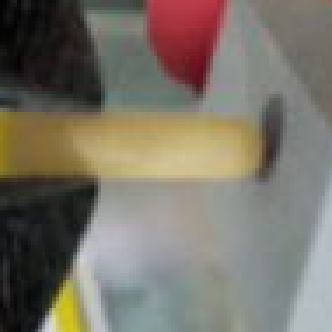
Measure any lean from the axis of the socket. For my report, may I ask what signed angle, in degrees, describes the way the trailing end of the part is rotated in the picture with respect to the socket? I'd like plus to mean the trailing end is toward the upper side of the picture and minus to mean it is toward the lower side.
-7°
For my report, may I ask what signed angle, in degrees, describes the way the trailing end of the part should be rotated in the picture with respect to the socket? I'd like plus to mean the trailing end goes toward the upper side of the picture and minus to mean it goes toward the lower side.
+7°
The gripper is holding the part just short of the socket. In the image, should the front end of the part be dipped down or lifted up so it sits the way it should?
down
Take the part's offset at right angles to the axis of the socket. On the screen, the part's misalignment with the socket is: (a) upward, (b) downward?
(b) downward
